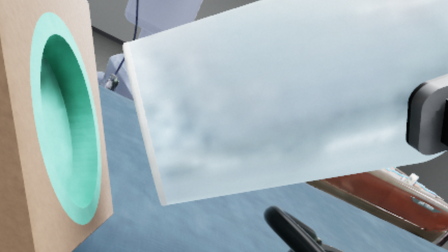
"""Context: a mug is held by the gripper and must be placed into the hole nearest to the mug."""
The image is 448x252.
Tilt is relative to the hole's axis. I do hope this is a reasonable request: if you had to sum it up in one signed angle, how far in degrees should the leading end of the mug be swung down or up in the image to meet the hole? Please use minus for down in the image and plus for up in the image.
+8°

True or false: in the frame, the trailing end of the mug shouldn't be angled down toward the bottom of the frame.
False

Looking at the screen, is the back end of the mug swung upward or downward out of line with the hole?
upward

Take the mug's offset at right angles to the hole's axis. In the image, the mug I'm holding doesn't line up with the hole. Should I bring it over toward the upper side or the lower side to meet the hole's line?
upper

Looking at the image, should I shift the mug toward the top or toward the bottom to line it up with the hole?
Shift it toward the top of the image.

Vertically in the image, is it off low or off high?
Low

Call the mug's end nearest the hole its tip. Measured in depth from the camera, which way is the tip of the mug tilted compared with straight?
Toward the camera

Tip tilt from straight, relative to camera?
4° toward the camera.
